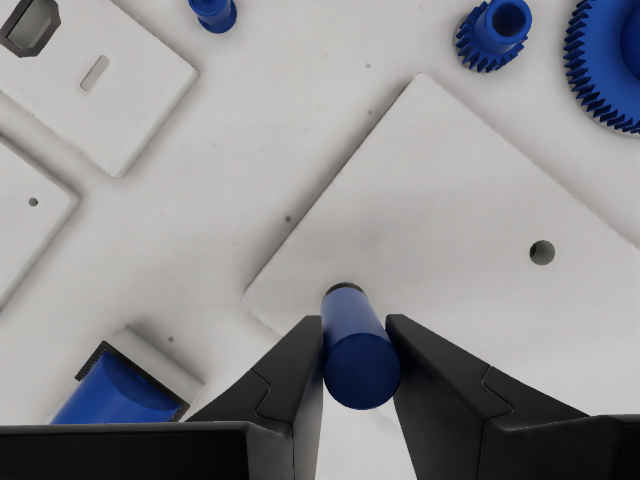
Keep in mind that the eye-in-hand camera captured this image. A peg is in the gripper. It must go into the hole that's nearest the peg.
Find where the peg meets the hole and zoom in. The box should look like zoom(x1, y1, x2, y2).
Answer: zoom(270, 230, 440, 400)
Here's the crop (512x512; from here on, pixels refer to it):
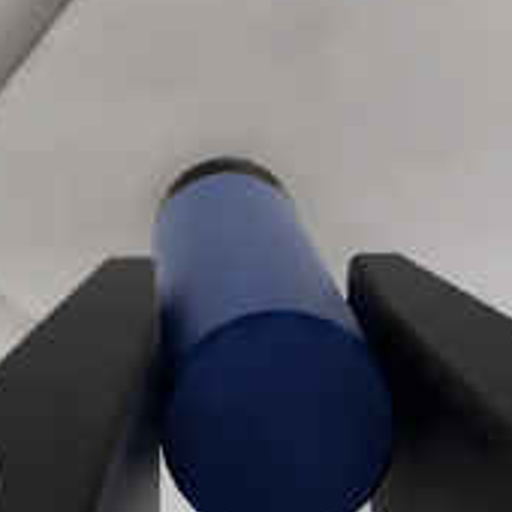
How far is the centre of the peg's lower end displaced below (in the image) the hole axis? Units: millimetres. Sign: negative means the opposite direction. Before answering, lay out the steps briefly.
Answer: Leading end at [227, 248], hole at [227, 226]
Gap along the axis ≈ 21.8 mm
Pushed straight in, it lands at [218, 203]
Its miss has a component of 23.7 px toward the top of the picture
Scale that way ≈ 8.15 px/mm
Offset = 23.7 / 8.15 = 2.9 mm
Answer: -2.9
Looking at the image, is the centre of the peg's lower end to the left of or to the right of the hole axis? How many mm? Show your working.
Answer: Leading end at [227, 248], hole at [227, 226]
Gap along the axis ≈ 21.8 mm
Pushed straight in, it lands at [218, 203]
Its miss has a component of 8.3 px left
Scale that way ≈ 8.28 px/mm
Offset = 8.3 / 8.28 = 1.0 mm
Answer: 1.0 mm left
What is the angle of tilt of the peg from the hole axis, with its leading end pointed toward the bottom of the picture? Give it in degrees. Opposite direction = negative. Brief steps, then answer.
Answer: Leading end at [227, 248]
30 mm back along its center line: [253, 335]
If it were straight, that would be at [246, 339]
The difference has a component of 3.5 px toward the top of the picture
At about 11.91 px/mm, that's 3.5 / 11.91 = 0.3 mm
Its tail end leans asin(0.3 / 30) = 1° that way, so its leading end points toward the bottom of the picture
Answer: 1
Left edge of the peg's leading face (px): [150, 248]
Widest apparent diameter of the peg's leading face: 155 px
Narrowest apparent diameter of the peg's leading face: 151 px
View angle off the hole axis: 14°
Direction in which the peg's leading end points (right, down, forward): [-0.01, -0.08, 1.00]
